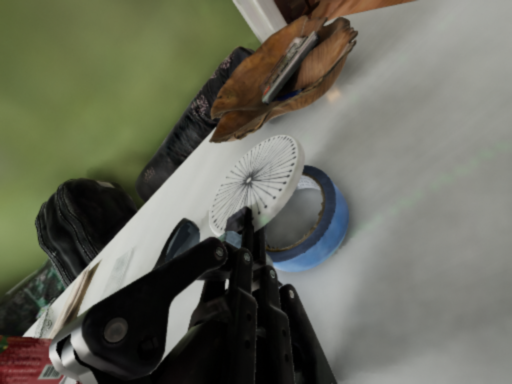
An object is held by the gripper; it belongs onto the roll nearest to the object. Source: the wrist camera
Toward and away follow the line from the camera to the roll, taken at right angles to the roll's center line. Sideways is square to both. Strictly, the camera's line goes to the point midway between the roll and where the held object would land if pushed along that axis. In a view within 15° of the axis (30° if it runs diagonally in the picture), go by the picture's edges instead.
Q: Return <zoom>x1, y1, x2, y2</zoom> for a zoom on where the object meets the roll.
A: <zoom>160, 110, 370, 320</zoom>
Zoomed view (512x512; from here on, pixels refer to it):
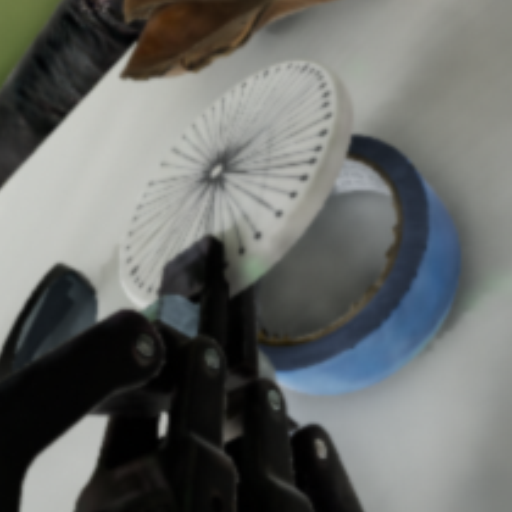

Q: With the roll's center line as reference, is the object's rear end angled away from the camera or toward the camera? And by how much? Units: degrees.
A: 7° away

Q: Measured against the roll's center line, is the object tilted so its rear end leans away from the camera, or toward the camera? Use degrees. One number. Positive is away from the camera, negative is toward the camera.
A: +7

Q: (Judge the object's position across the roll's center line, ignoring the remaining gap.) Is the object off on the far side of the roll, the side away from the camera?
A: Yes

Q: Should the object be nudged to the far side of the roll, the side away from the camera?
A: No
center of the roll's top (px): (298, 240)
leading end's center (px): (230, 185)
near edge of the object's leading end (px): (300, 242)
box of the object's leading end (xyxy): [133, 73, 355, 318]
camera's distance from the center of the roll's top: 18.4 cm
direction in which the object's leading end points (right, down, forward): [0.67, 0.56, 0.49]
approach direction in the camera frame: [0.63, 0.51, 0.59]
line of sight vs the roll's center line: 46°
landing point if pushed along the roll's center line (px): (274, 220)
